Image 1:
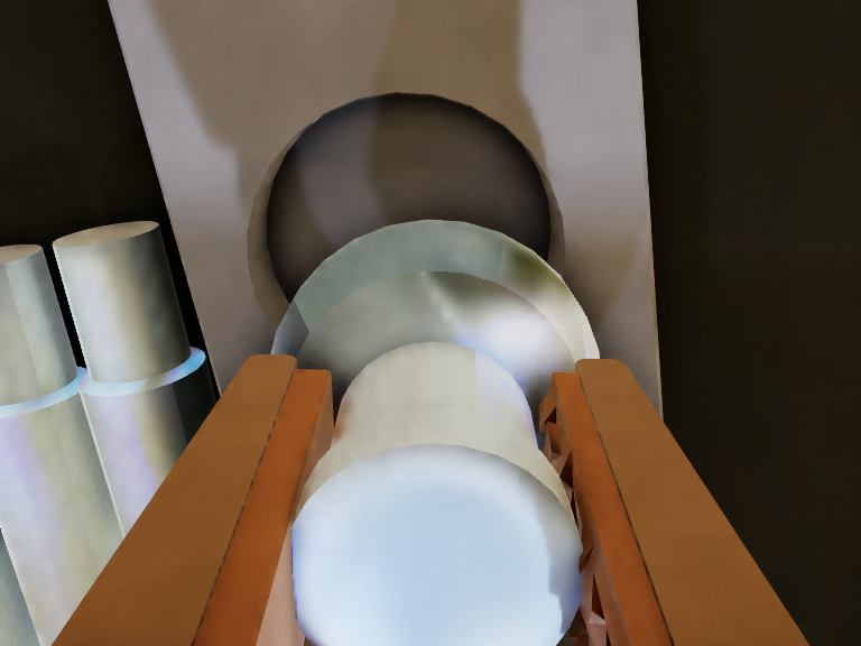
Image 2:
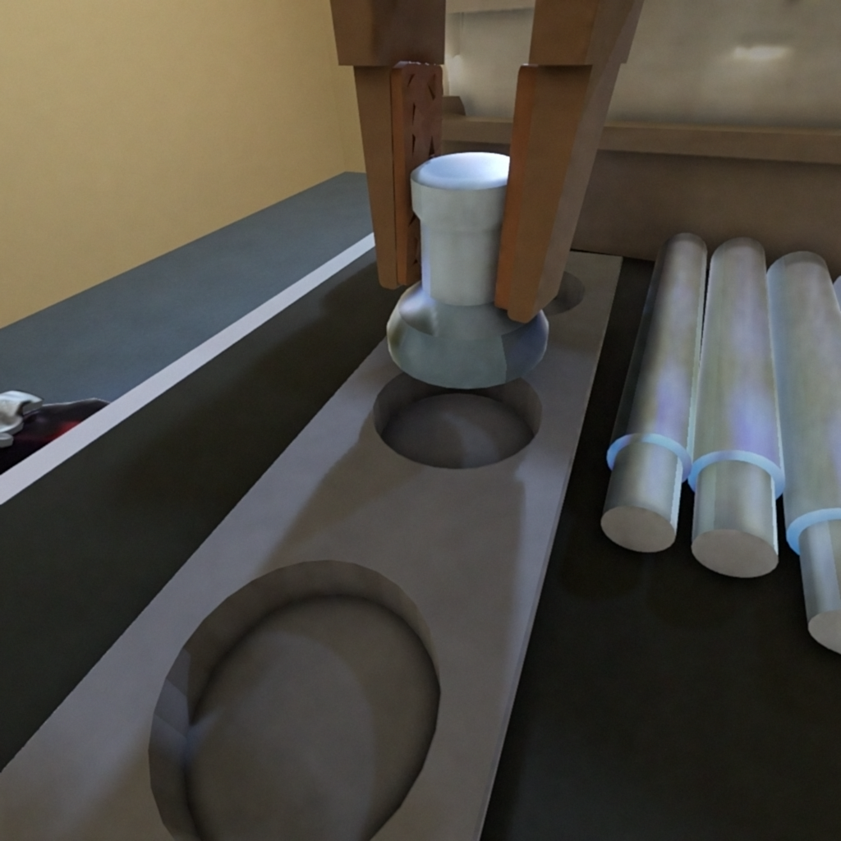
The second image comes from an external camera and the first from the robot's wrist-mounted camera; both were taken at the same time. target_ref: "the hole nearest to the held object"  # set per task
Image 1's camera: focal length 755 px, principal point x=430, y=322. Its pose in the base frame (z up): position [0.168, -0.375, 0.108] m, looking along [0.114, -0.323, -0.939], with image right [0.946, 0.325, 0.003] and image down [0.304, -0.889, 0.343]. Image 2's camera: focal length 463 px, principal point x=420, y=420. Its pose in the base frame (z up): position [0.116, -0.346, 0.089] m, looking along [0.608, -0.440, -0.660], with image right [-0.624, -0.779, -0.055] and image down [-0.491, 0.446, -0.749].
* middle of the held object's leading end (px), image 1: x=434, y=376
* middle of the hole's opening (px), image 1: x=406, y=258
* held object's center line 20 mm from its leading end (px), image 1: x=434, y=474
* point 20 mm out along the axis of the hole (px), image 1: x=400, y=317
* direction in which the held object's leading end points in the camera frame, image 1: [0.01, -0.32, 0.95]
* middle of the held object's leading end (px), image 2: x=466, y=339
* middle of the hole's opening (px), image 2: x=456, y=406
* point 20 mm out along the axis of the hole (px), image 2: x=455, y=323
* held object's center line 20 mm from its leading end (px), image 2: x=467, y=248
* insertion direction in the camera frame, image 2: [0.05, 0.75, 0.66]
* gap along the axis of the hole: 10.0 mm
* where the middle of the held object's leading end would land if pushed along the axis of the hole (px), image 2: x=465, y=377
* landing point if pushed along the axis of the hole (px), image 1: x=433, y=342
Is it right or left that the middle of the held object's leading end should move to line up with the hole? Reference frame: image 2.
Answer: left
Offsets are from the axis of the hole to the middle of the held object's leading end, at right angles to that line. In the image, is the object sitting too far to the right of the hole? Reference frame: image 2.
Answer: Yes
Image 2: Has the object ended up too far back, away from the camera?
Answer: Yes
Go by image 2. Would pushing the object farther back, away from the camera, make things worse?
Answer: Yes
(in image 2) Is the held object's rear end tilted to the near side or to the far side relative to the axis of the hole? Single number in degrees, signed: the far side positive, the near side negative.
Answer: -1
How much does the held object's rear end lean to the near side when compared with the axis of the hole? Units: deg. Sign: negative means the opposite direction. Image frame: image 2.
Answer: +1
